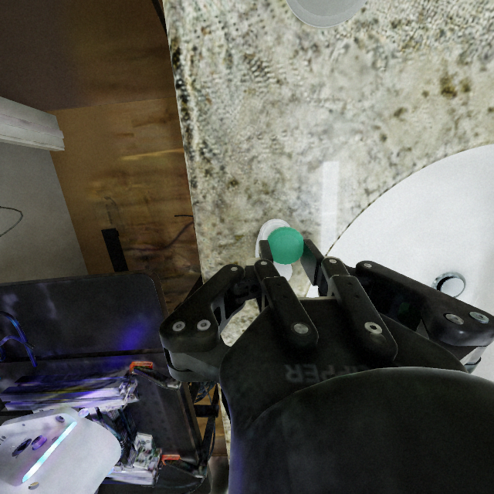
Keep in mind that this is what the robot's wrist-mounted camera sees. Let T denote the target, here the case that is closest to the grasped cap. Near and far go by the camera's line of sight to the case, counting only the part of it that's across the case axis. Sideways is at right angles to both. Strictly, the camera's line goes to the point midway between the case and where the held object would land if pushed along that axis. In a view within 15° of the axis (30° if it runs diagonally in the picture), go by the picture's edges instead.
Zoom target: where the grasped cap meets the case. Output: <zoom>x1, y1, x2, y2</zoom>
<zoom>220, 190, 320, 290</zoom>
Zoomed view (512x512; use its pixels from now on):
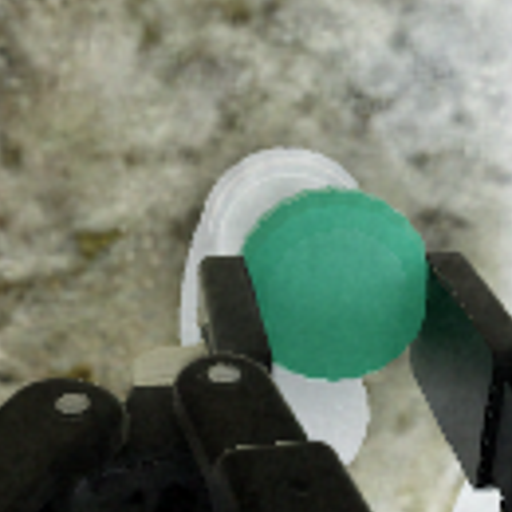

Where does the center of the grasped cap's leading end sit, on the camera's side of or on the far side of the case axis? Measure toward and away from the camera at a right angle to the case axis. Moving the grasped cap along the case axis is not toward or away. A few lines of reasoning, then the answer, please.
Leading end at (328, 280), case at (288, 242)
Gap along the axis ≈ 6.9 mm
Pushed straight on, it lands at (323, 269)
Its miss has a component of 37.7 px away from the camera
Scale that way ≈ 5.62 px/mm
Offset = 37.7 / 5.62 = 6.7 mm
Answer: Far side

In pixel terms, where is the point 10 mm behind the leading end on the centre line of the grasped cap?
(336, 296)

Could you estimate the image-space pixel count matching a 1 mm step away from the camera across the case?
5.7

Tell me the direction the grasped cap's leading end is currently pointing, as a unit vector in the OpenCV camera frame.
[0.05, -0.27, 0.96]

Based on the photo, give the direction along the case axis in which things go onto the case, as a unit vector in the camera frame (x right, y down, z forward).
[0.06, -0.28, 0.96]

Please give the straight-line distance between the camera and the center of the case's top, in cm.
17.9 cm

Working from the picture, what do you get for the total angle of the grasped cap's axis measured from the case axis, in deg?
1
